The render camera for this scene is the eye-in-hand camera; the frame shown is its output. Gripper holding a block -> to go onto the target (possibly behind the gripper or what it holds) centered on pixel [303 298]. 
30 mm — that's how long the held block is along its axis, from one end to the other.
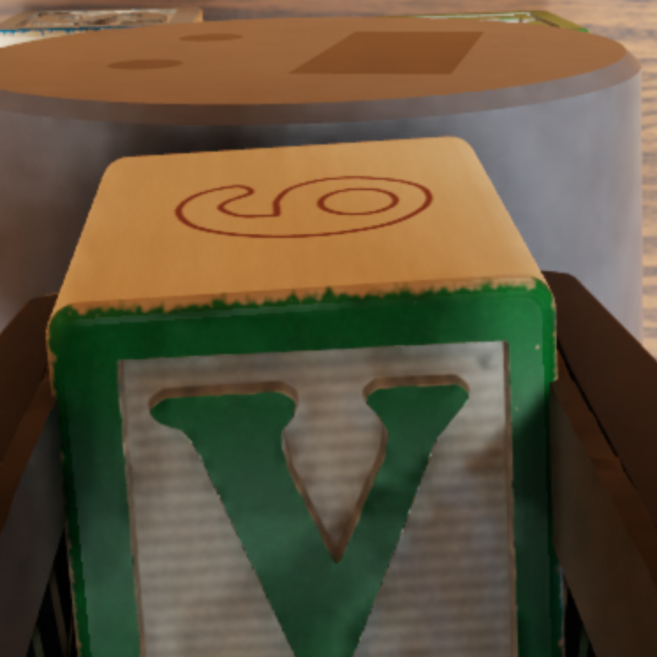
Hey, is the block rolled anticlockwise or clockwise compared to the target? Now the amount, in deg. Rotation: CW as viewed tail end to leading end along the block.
Anticlockwise, 1.8 deg
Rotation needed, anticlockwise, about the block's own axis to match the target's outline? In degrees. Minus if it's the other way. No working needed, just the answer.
-1.8
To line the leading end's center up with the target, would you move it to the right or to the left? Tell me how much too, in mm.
Right, 0.5 mm
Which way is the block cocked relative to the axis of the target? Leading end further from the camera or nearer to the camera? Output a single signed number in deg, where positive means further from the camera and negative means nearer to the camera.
-5.4
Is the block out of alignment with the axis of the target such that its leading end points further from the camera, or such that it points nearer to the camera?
Nearer
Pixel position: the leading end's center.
(298, 318)
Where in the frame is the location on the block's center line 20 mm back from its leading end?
(307, 444)
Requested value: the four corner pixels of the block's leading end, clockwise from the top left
(101, 155), (473, 131), (485, 473), (131, 496)
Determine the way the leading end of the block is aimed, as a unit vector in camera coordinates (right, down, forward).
[-0.01, -0.18, 0.98]
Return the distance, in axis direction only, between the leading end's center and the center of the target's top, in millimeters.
5.2 mm
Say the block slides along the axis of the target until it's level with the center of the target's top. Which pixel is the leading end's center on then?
(297, 298)
